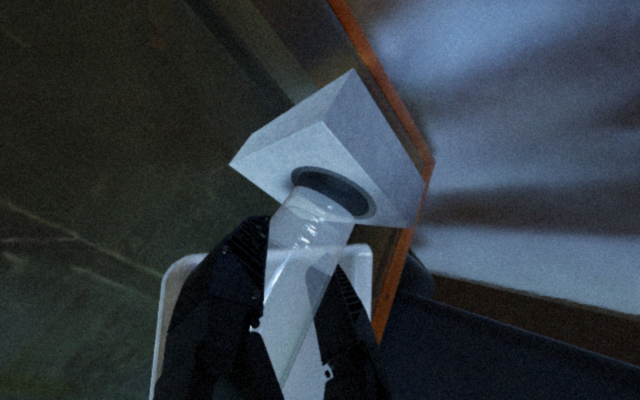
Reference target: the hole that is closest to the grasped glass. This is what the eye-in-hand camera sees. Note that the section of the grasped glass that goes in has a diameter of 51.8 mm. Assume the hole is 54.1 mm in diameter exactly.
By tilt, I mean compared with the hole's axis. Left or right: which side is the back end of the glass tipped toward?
Left

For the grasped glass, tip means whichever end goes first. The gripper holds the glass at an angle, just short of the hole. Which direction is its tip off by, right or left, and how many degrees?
Right, 4 degrees

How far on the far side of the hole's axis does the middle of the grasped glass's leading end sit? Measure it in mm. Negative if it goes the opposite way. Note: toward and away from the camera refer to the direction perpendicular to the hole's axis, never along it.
4.1

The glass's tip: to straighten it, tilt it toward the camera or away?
Away, by 9°.

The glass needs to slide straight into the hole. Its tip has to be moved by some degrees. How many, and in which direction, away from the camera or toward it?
9 degrees, away from the camera.
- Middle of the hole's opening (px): [331, 196]
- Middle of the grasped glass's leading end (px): [325, 204]
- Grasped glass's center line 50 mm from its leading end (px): [287, 268]
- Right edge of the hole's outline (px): [366, 213]
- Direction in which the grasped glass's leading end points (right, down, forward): [0.50, -0.84, 0.22]
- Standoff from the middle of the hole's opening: 6.1 mm
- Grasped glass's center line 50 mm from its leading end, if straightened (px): [292, 272]
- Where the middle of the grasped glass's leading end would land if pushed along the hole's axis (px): [328, 197]
